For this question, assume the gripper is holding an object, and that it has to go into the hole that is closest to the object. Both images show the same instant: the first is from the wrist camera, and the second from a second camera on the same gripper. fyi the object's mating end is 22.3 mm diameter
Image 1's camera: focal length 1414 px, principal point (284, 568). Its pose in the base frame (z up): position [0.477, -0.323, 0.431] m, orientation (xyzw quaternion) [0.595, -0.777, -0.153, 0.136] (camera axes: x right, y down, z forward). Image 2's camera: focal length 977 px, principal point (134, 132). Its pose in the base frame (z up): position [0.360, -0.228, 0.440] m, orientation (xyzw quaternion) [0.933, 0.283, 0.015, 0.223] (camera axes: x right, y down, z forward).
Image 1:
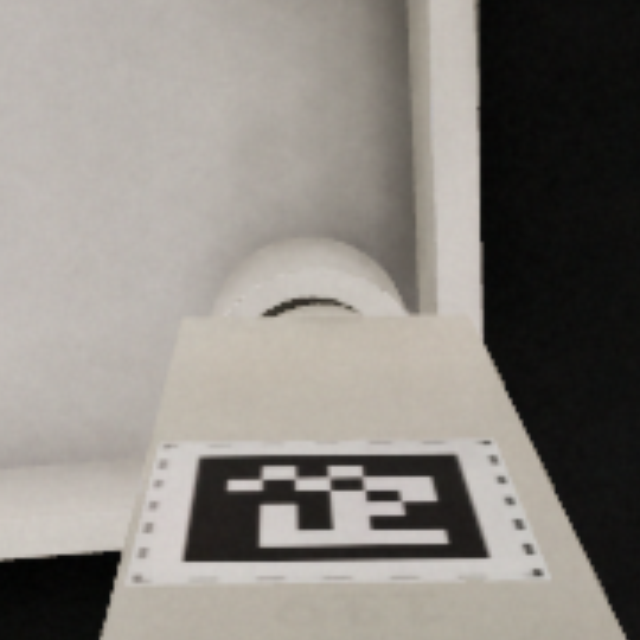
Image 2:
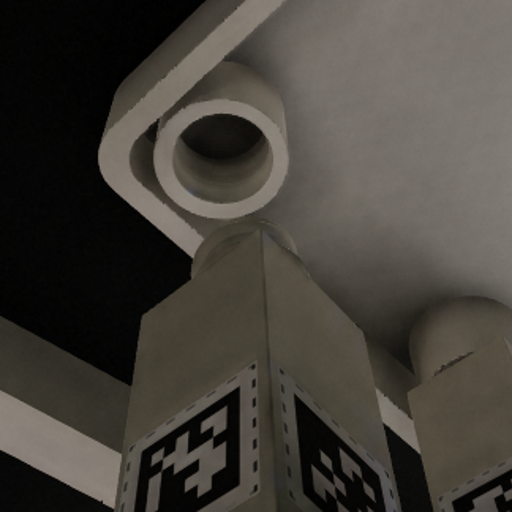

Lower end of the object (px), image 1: (319, 381)
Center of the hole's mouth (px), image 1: (312, 378)
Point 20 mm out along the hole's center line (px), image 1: (319, 419)
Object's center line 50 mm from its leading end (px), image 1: (333, 541)
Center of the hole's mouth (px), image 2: (222, 160)
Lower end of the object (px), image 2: (249, 255)
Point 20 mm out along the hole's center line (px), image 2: (220, 200)
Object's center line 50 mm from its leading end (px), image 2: (254, 407)
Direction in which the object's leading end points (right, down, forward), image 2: [0.09, -0.40, 0.91]
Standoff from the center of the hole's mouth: 33 mm
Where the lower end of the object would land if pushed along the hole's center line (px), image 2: (248, 183)
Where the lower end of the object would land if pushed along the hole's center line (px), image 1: (308, 319)
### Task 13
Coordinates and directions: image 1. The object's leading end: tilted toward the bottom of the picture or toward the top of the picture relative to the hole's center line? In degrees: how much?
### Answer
Up, 1°
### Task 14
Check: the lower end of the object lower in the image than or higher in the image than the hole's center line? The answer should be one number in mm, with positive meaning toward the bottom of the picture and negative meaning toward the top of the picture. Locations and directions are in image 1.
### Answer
-9
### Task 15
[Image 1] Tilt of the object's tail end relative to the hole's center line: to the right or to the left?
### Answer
Left
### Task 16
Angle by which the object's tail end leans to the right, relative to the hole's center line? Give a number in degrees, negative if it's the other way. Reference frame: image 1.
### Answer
-2
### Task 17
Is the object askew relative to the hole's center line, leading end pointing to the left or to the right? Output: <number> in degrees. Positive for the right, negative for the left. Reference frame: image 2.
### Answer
-1
